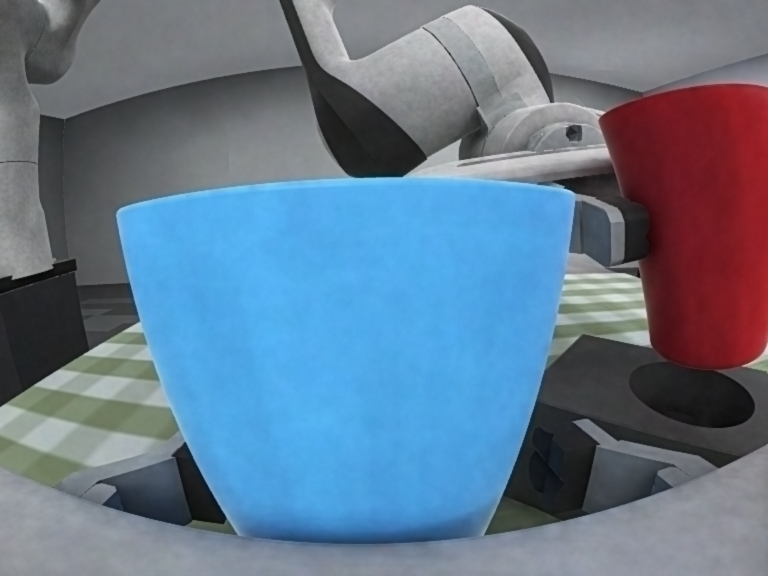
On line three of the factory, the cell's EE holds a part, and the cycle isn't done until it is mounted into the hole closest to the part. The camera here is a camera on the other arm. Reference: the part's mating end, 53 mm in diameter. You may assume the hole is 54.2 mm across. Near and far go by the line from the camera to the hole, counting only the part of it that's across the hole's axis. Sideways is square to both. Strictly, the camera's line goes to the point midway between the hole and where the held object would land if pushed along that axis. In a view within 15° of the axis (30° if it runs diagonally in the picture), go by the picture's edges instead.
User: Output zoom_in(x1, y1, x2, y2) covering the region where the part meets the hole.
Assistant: zoom_in(308, 80, 768, 540)
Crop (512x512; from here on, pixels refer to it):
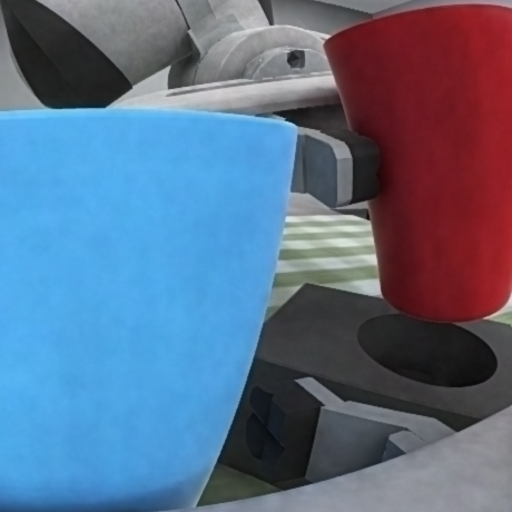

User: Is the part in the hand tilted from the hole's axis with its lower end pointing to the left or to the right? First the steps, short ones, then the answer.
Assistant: Lower end at (445, 292)
50 mm back along its center line: (441, 134)
If it were straight, that would be at (464, 134)
The difference has a component of 22.1 px to the left
At about 2.95 px/mm, that's 22.1 / 2.95 = 7.5 mm
Its top leans asin(7.5 / 50) = 9° that way, so its lower end points to the right
=> right
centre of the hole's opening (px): (428, 345)
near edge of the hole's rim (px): (416, 381)
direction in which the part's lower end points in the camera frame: [0.21, 0.96, 0.17]
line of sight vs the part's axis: 67 degrees
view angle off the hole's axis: 67 degrees
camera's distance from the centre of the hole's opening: 15.8 cm

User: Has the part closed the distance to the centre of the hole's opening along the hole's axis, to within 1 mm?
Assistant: no
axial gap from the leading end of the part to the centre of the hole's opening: 18.4 mm
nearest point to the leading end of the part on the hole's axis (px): (441, 293)
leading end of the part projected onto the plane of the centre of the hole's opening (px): (433, 344)
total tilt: 11 degrees
